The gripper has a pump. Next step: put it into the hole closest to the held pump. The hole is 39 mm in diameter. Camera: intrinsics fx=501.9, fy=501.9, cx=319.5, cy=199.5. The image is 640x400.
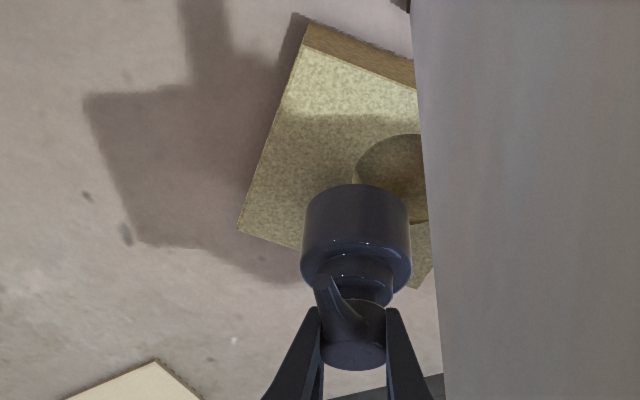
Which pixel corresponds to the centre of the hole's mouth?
[407, 182]
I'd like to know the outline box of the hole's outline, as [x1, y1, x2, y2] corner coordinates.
[352, 133, 463, 225]
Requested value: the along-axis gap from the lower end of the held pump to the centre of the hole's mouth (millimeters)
16 mm
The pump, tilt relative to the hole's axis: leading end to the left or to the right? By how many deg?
right, 1°
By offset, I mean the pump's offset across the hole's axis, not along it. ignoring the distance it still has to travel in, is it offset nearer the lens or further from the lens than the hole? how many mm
further from the lens, 4 mm
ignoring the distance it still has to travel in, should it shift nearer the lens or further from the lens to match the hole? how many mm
nearer the lens, 4 mm
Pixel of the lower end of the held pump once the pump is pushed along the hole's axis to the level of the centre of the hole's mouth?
[357, 193]
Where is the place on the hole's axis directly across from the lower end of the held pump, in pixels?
[410, 208]
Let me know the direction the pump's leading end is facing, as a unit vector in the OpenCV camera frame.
[0.07, -0.74, 0.67]
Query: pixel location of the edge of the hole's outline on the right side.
[463, 179]
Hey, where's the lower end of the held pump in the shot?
[356, 219]
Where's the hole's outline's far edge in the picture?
[407, 225]
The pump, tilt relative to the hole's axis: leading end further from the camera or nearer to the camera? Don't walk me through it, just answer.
nearer
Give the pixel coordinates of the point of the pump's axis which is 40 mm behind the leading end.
[353, 326]
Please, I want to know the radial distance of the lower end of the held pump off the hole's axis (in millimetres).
18 mm
